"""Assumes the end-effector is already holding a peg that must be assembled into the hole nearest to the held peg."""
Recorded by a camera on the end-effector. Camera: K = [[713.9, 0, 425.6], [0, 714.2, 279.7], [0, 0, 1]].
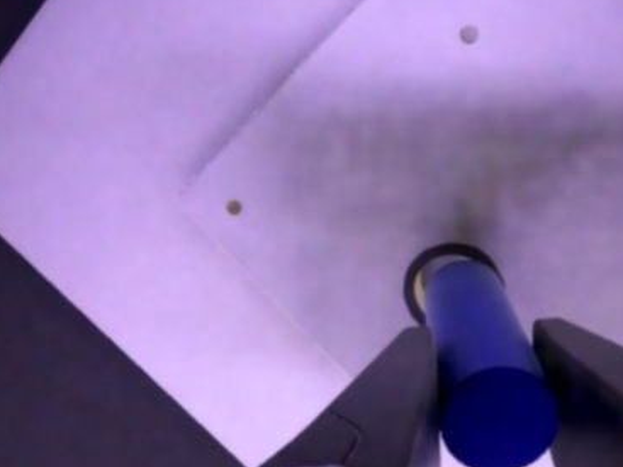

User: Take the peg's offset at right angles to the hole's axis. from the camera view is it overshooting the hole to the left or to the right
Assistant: to the right
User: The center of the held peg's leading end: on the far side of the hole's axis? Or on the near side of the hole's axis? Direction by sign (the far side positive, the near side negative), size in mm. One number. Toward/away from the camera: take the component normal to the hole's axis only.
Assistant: -4.1
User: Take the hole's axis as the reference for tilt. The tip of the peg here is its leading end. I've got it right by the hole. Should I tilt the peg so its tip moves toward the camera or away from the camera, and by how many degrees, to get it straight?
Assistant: Tip toward the camera, 7.4°
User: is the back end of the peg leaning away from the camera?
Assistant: no
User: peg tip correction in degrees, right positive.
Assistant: 10.6
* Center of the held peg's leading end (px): (463, 297)
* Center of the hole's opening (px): (453, 292)
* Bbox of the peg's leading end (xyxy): [423, 259, 504, 335]
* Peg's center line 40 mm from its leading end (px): (490, 389)
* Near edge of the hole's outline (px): (464, 256)
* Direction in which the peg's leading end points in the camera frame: [-0.05, -0.31, 0.95]
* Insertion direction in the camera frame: [0.17, -0.37, 0.91]
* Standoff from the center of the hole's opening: 9.9 mm
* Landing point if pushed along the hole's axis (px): (469, 279)
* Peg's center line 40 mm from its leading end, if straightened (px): (431, 405)
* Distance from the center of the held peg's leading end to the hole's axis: 4.7 mm
